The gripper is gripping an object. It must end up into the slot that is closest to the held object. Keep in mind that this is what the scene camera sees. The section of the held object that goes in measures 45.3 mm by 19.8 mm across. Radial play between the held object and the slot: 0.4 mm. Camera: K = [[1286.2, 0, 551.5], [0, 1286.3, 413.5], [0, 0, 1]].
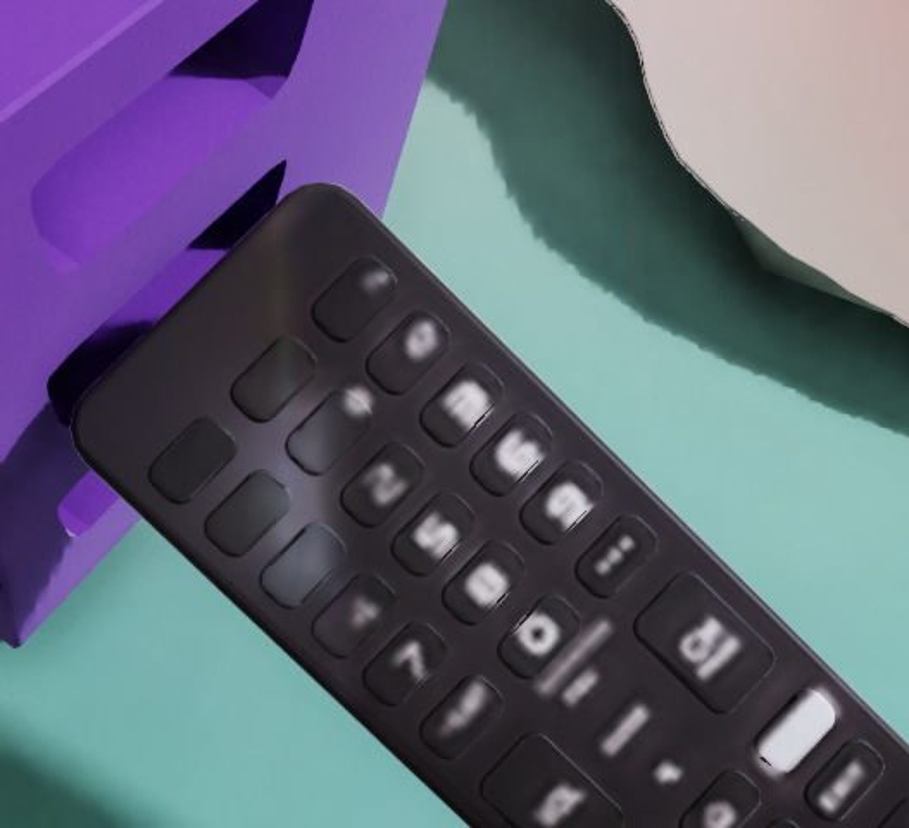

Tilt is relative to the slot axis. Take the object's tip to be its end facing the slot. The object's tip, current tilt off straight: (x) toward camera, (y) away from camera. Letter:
x
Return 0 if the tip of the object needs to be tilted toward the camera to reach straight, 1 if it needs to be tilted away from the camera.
1
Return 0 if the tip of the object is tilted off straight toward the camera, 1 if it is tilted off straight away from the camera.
0
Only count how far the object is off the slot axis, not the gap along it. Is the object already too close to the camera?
Yes
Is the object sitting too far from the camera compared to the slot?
No
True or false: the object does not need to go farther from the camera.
False
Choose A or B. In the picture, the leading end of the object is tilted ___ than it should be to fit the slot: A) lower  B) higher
B
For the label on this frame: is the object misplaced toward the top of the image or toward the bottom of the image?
Top
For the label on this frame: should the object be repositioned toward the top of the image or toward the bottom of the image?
Bottom
